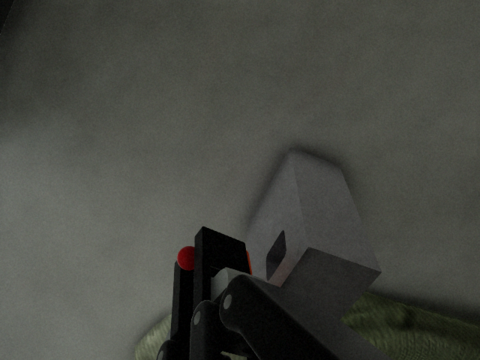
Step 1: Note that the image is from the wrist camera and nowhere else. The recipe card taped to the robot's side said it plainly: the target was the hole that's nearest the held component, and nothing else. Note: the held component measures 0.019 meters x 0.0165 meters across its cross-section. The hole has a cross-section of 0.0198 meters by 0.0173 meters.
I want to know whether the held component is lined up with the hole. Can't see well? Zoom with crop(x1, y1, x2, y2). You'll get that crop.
crop(140, 200, 300, 360)
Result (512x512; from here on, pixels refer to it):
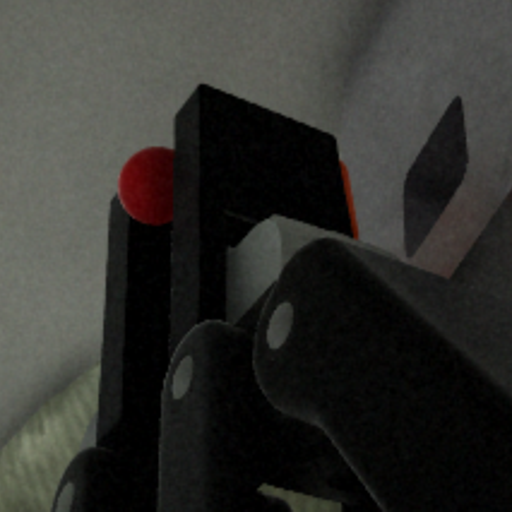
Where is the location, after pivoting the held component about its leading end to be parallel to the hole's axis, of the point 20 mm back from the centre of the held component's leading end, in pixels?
[187, 197]
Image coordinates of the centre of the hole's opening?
[433, 176]
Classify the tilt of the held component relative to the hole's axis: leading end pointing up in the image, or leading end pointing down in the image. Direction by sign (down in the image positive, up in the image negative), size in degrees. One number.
1.3
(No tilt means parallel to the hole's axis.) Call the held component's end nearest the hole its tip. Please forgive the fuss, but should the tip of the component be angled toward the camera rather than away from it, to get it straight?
Yes
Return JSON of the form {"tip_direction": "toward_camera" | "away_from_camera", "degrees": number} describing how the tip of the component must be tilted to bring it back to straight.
{"tip_direction": "toward_camera", "degrees": 13.5}
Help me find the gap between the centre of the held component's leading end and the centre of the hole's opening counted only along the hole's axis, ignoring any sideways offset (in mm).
11.7
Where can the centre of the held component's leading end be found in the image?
[324, 240]
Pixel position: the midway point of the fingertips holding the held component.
[227, 169]
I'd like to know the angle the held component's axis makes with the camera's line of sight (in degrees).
61.3
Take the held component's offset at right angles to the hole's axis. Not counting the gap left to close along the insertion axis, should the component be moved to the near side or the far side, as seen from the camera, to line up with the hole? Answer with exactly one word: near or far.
near
